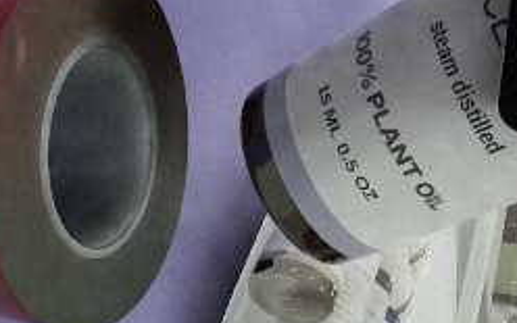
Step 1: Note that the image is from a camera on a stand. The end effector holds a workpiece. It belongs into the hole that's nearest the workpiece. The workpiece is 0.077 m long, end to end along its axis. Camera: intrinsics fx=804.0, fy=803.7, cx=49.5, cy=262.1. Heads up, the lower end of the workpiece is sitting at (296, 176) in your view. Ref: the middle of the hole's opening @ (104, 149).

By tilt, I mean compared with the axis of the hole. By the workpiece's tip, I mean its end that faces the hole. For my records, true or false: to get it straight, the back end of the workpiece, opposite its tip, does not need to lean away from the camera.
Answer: False
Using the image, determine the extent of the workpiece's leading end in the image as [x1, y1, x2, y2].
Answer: [234, 87, 351, 268]
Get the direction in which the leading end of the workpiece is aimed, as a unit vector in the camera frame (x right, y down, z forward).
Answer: [-0.65, 0.33, 0.69]
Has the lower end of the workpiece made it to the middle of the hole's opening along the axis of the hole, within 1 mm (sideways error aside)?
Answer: no
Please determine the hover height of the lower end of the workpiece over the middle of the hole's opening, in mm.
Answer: 27 mm
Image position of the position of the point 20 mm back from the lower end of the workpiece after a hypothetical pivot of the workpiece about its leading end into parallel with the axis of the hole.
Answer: (485, 186)
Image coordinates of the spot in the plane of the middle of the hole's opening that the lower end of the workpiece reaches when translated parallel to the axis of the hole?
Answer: (105, 166)
